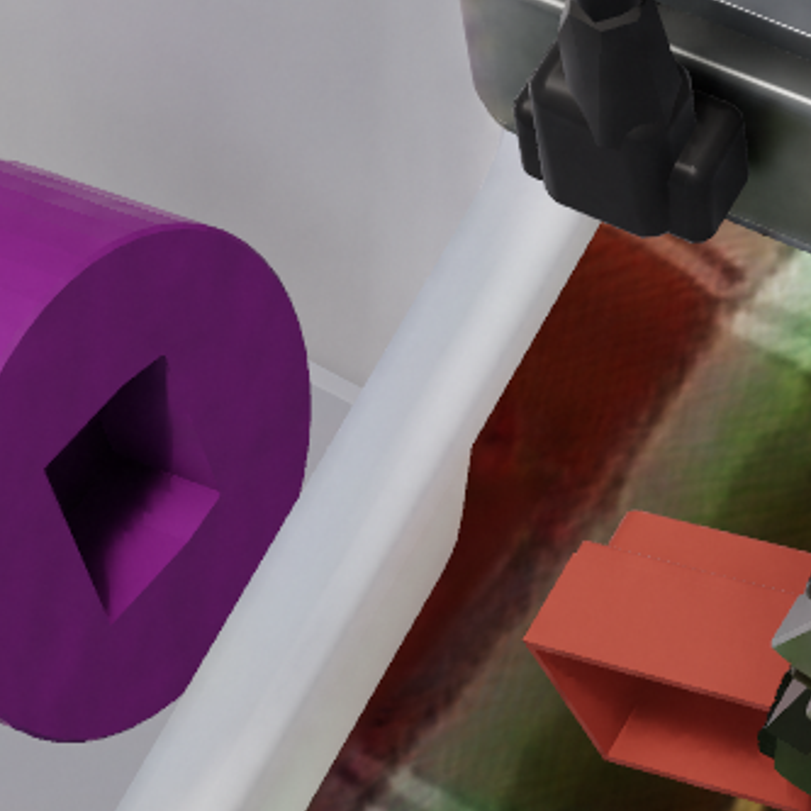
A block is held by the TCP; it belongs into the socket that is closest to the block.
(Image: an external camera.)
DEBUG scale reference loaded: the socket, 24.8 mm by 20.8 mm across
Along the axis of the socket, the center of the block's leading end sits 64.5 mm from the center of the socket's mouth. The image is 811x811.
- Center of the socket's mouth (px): x=135, y=485
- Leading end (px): x=605, y=628
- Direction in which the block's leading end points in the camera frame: [-0.76, -0.17, 0.62]
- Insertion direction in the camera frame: [-0.73, -0.25, 0.63]
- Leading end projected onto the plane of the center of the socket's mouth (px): x=152, y=460
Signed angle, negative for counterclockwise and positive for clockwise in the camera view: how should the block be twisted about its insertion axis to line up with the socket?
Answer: 11°
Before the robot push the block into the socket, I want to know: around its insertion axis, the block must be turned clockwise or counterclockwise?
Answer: Clockwise
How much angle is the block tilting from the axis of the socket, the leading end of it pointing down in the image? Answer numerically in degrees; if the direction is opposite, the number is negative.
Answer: 5
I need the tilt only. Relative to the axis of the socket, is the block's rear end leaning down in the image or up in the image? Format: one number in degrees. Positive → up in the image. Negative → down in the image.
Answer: 5
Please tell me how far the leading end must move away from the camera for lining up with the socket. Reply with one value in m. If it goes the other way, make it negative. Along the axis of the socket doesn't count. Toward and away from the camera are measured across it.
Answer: -0.0013
